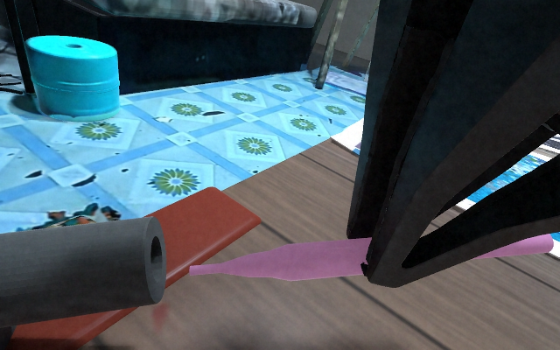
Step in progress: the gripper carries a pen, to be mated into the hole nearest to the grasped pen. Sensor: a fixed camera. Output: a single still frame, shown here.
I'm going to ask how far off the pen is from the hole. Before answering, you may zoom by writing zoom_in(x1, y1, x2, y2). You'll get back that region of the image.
zoom_in(120, 130, 340, 350)
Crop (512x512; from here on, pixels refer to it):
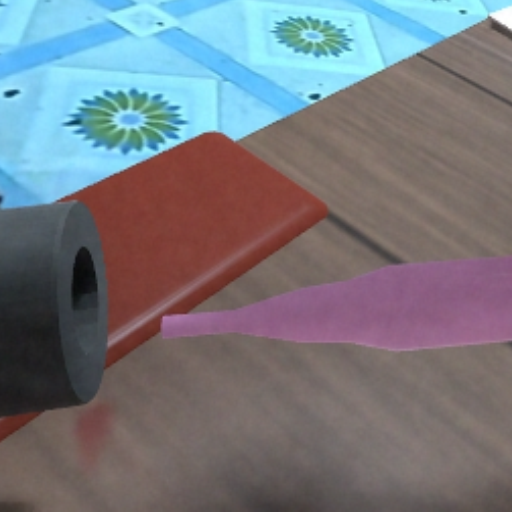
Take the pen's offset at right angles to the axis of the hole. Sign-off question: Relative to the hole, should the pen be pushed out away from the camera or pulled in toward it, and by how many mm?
In toward the camera, 2.2 mm
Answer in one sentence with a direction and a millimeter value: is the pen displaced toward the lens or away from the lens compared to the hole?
It is displaced 2.2 mm away from the lens.
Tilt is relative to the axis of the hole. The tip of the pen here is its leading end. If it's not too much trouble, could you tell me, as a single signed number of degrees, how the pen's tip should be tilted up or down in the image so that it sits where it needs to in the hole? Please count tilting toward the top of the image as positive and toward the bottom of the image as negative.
-3°
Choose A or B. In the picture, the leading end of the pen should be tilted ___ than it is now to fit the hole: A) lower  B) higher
A
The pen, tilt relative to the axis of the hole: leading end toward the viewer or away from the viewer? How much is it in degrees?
1 degree away
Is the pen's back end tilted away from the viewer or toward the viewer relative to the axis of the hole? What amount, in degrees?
1 degree toward
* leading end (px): (163, 327)
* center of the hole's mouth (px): (86, 298)
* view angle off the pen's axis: 80 degrees
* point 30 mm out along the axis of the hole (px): (322, 267)
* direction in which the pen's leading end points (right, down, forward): [-0.99, 0.05, -0.11]
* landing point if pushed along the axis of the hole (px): (91, 337)
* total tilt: 3 degrees
